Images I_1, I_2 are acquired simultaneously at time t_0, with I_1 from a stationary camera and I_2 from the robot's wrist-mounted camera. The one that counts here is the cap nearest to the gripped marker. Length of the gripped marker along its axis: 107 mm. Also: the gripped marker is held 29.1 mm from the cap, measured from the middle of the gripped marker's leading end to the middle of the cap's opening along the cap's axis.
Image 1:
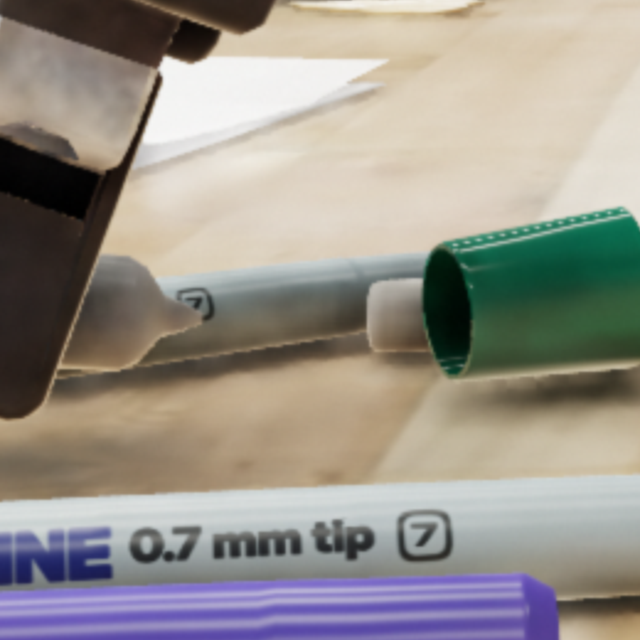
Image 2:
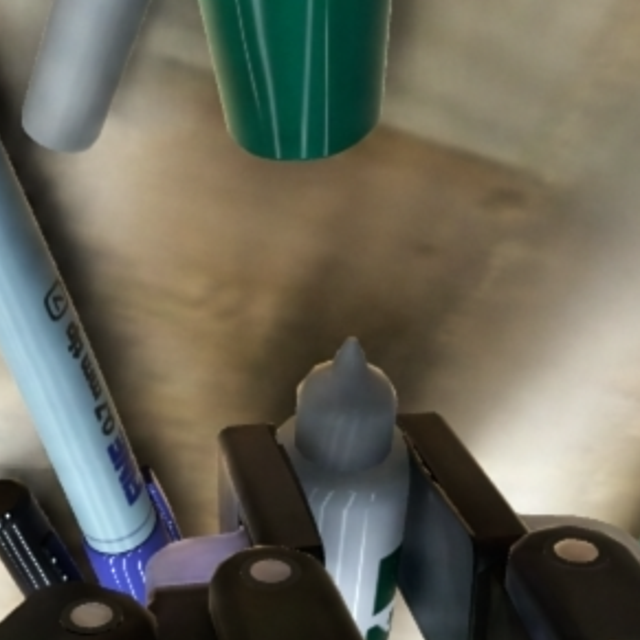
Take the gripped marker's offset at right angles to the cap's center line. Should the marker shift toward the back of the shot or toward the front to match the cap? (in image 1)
Toward the back
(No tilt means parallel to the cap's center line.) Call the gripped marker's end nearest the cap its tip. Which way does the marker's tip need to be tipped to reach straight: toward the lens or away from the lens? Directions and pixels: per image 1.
Away from the lens, by 7°.
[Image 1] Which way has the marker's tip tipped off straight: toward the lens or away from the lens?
Toward the lens, by 7°.
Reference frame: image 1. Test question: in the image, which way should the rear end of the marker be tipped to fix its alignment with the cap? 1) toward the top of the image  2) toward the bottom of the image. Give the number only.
2
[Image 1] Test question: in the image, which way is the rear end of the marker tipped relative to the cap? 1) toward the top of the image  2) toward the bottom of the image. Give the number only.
1
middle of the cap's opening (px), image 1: (447,311)
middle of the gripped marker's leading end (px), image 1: (201,318)
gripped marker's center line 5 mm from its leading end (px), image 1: (153,314)
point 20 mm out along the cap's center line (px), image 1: (274,331)
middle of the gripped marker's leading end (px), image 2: (352,338)
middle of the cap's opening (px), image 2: (302,117)
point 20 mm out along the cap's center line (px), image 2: (312,268)
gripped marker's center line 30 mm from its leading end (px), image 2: (330,533)
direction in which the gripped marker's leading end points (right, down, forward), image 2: [-0.06, -0.81, -0.59]
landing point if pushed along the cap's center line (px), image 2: (345,126)
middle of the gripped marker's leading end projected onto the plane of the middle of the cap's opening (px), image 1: (459,290)
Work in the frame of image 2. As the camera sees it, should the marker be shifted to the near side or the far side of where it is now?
the far side
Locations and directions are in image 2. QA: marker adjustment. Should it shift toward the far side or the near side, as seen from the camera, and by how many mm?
Far side, 2.4 mm
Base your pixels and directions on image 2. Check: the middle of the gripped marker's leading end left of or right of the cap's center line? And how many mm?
right, 4.2 mm
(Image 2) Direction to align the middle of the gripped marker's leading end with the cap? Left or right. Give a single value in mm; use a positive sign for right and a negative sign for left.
-4.2
